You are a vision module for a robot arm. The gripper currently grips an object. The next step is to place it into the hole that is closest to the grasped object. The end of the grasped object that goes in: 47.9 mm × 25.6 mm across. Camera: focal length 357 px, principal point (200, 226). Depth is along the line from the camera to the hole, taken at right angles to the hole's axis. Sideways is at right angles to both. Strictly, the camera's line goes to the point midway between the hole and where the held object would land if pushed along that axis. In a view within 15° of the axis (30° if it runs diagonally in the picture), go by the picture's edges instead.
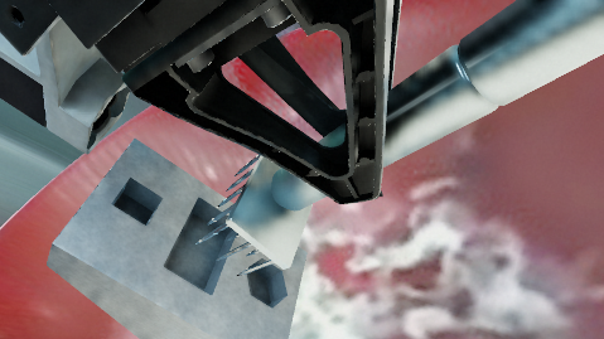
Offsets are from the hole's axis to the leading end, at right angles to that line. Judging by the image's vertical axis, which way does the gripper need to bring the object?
Up
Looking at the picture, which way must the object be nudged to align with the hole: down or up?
Up
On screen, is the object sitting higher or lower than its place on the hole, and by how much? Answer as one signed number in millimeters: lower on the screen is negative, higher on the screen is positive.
-2.6 mm
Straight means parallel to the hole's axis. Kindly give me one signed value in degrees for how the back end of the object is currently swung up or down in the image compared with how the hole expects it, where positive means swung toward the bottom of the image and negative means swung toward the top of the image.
+6°
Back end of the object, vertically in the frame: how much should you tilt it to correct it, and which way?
6°, up
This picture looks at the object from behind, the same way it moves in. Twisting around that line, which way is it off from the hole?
Clockwise.
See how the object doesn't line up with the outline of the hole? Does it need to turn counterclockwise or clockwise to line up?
counterclockwise
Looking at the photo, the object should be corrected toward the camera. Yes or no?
No
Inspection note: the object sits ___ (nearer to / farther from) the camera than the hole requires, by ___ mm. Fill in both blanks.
Nearer to, 4.2 mm
